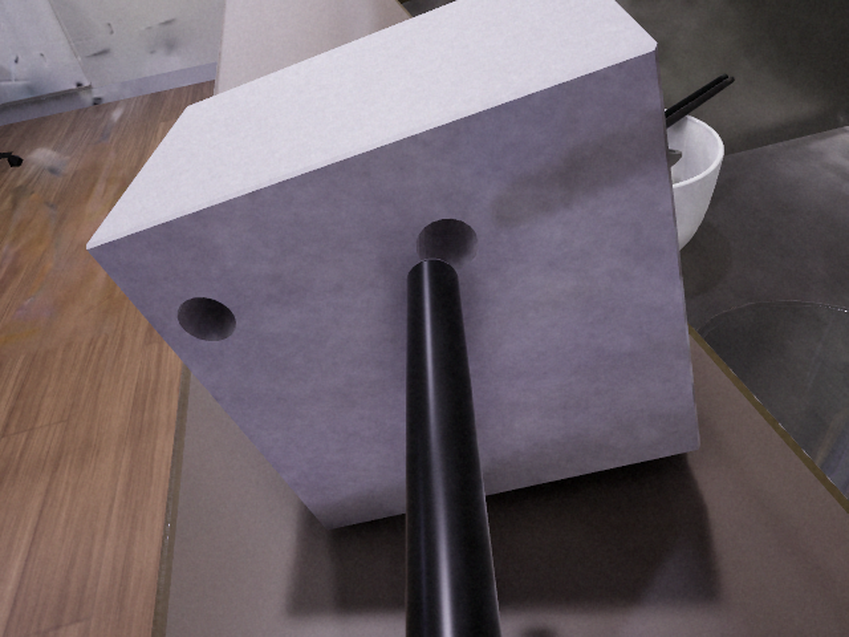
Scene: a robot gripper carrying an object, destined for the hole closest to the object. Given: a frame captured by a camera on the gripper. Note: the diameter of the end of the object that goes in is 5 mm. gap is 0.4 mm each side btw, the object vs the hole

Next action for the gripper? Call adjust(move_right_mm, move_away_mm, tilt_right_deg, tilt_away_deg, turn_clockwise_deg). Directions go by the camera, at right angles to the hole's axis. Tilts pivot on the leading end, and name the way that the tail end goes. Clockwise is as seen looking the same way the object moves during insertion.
adjust(1.6, 0.1, -1, -3, 0)
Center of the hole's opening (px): (447, 245)
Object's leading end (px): (431, 274)
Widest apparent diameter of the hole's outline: 63 px
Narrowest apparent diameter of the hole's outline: 52 px
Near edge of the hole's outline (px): (445, 218)
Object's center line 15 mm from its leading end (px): (439, 406)
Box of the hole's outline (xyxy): [416, 218, 478, 271]
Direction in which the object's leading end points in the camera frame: [-0.03, -0.68, 0.74]
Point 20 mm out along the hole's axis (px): (460, 406)
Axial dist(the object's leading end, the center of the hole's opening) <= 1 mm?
No
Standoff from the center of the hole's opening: 4 mm
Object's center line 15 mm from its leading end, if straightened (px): (437, 400)
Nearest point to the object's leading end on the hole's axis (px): (449, 273)
